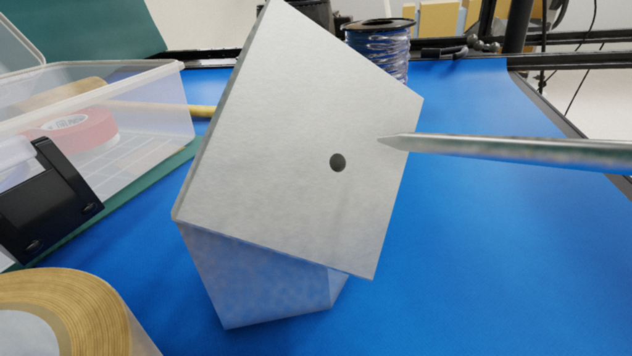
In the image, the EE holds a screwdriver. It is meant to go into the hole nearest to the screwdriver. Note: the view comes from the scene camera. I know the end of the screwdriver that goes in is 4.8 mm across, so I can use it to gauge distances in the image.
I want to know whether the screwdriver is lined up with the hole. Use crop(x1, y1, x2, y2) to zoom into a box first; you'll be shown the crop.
crop(290, 30, 470, 210)
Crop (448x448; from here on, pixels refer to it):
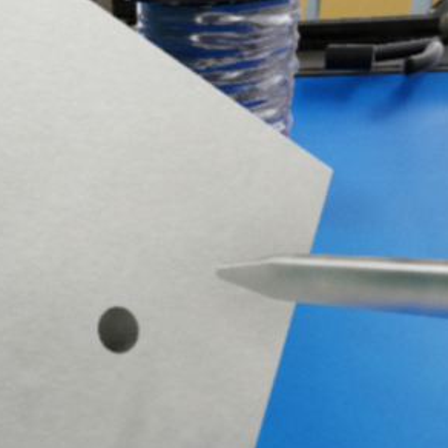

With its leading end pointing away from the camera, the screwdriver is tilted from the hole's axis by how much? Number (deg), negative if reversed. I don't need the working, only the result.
-2

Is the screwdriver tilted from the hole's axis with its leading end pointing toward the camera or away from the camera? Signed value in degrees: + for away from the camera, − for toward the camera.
-2

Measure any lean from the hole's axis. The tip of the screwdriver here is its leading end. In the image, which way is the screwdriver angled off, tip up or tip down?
Tip up

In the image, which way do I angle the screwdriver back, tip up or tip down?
Tip down

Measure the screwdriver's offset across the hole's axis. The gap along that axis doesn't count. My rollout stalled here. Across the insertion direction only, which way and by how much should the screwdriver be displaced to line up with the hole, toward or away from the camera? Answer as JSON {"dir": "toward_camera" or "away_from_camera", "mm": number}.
{"dir": "toward_camera", "mm": 8}

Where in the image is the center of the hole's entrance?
(118, 330)

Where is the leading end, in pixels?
(220, 272)

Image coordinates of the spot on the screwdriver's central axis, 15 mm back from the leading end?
(329, 280)

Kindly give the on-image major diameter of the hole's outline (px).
47

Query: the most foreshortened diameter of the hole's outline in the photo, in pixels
40

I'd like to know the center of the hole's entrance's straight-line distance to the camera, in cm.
8.9 cm

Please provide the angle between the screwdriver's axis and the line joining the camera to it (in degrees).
43

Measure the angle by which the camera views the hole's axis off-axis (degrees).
31

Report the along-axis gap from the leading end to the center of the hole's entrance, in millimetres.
10

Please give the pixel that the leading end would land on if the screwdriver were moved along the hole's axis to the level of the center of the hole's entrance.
(168, 285)
